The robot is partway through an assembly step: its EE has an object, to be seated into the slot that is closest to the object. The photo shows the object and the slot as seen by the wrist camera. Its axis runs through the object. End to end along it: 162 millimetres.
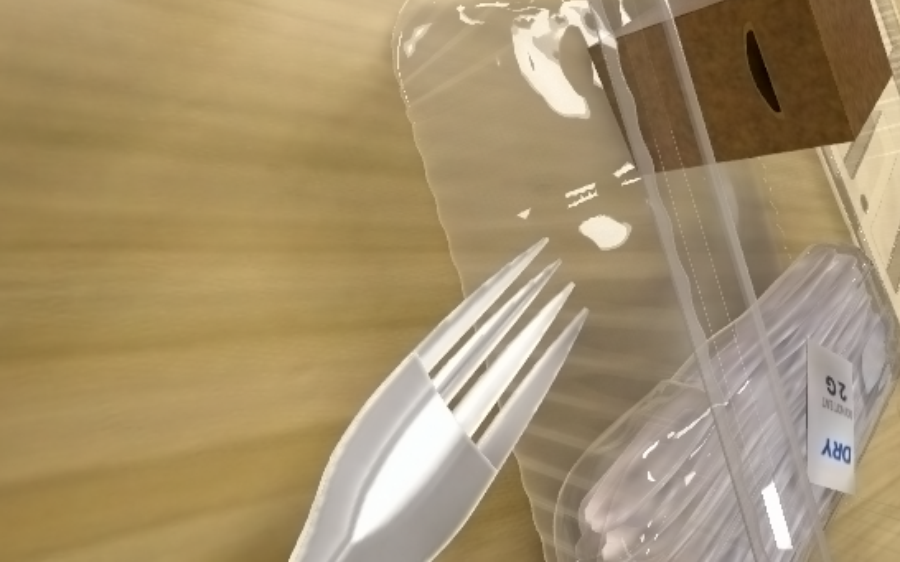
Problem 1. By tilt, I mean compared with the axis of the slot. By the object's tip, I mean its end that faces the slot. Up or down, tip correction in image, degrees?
Down 6°
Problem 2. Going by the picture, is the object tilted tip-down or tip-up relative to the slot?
tip-up
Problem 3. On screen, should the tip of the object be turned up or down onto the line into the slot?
down
